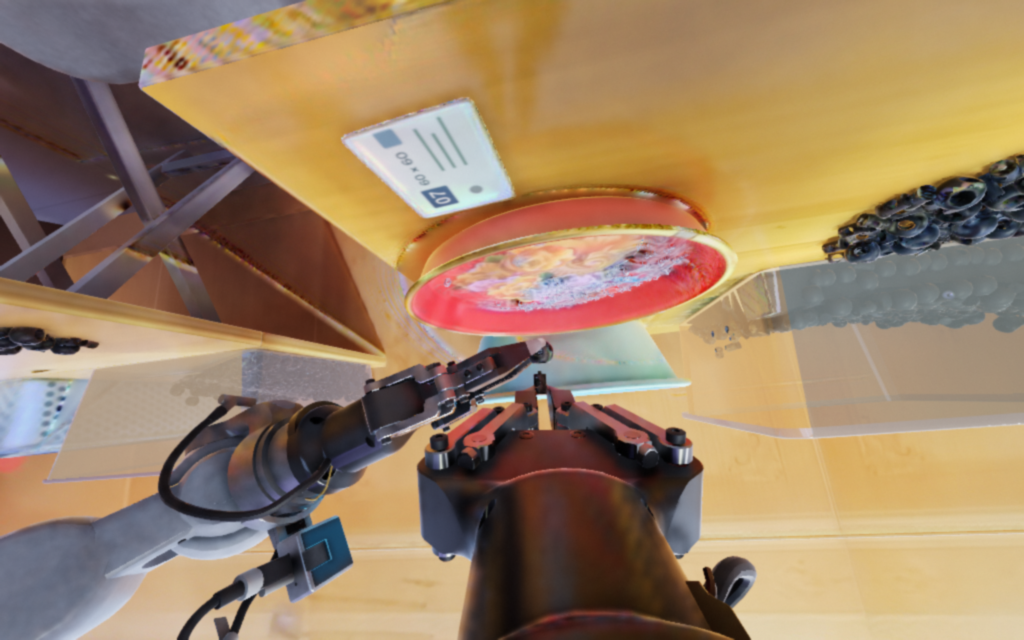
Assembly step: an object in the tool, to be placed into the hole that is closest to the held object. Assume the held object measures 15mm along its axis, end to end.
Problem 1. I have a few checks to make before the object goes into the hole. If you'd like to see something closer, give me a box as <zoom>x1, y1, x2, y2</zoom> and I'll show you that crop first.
<zoom>490, 330, 590, 430</zoom>
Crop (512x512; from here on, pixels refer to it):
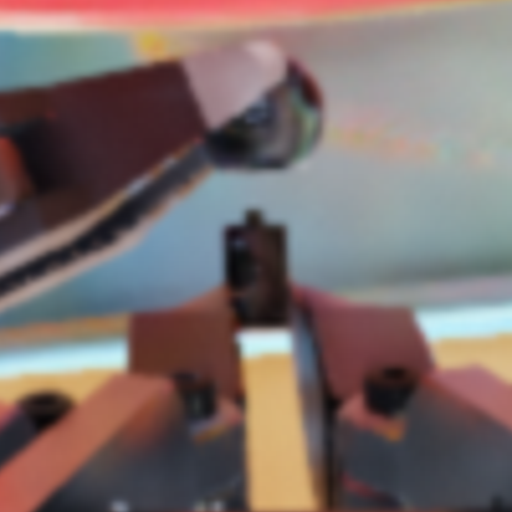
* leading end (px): (253, 211)
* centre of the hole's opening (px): (263, 167)
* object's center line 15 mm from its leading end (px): (259, 329)
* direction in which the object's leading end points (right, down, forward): [-0.03, -0.96, 0.28]
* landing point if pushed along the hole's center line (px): (248, 163)
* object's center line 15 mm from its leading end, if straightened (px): (266, 329)
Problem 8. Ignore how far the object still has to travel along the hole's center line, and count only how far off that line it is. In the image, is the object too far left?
Yes
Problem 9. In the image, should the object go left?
No
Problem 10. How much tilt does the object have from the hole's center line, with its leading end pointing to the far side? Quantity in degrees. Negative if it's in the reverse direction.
+3
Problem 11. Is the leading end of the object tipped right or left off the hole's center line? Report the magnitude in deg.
right, 3°
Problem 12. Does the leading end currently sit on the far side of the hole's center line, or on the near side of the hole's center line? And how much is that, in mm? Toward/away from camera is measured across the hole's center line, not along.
Hard to tell from this view: probably between 24.0 mm to the near side and 3.0 mm to the far side. A closer look or another angle would help.
